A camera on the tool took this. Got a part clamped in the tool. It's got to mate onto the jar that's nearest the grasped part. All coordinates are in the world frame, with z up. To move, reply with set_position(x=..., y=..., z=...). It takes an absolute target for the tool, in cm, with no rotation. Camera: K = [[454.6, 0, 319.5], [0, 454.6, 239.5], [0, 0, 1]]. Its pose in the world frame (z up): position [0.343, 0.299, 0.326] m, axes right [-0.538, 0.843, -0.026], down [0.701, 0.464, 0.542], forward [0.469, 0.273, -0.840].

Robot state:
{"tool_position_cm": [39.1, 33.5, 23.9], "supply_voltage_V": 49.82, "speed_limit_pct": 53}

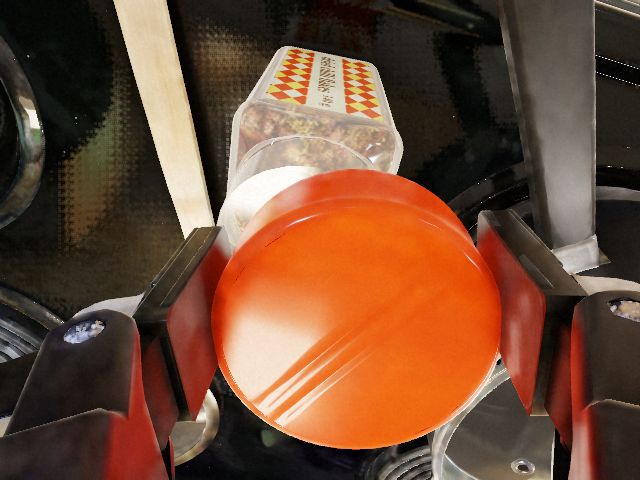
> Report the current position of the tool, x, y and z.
[39.1, 33.5, 23.9]

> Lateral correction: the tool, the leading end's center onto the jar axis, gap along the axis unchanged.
set_position(x=40.4, y=32.7, z=23.9)
